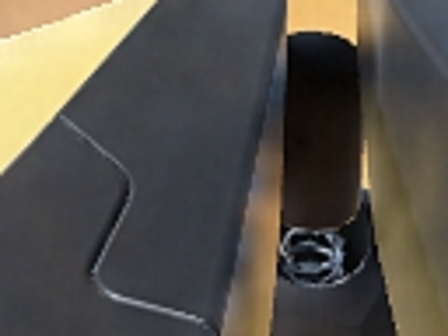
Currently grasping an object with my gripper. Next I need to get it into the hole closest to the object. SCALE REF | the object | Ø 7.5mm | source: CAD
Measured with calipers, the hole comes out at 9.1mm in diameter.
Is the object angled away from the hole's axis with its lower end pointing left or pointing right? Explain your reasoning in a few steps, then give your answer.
Lower end at (310, 204)
10 mm back along its center line: (314, 85)
If it were straight, that would be at (307, 115)
The difference has a component of 8.4 px right
At about 13.53 px/mm, that's 8.4 / 13.53 = 0.6 mm
Its tail end leans asin(0.6 / 10) = 3° that way, so its lower end points left
Final answer: Left
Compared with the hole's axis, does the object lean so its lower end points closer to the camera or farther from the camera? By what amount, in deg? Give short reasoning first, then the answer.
If it were straight, the object would be seen about 38° from end-on
It's seen about 58° from end-on
Its tail end leans 58 - 38 = 20° farther from the camera, so its lower end points closer to the camera
Final answer: Closer, 20°
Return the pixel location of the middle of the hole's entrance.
(311, 231)
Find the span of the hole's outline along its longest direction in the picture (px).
117 px
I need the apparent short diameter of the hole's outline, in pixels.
100 px
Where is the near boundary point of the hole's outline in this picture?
(313, 284)
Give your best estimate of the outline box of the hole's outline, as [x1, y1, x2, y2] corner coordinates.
[253, 183, 370, 284]
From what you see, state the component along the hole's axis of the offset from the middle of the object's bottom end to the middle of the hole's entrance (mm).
3.0 mm
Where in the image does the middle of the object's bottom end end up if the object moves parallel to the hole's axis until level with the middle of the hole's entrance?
(311, 229)
